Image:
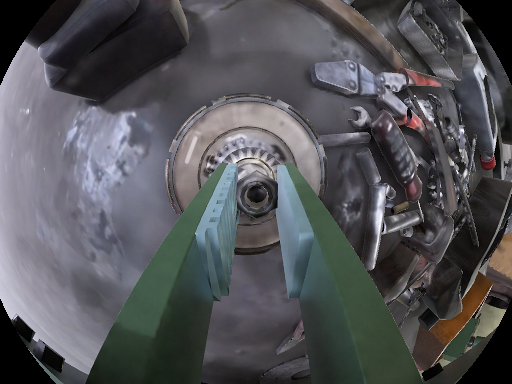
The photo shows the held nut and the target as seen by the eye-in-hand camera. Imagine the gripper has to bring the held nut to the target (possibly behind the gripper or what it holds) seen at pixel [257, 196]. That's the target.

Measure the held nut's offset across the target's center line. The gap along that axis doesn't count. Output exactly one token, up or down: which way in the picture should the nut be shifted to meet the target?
down
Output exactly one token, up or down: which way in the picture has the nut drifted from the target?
up
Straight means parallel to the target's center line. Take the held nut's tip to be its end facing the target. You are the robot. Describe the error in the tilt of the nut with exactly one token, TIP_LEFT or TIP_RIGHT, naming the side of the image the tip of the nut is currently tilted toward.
TIP_RIGHT
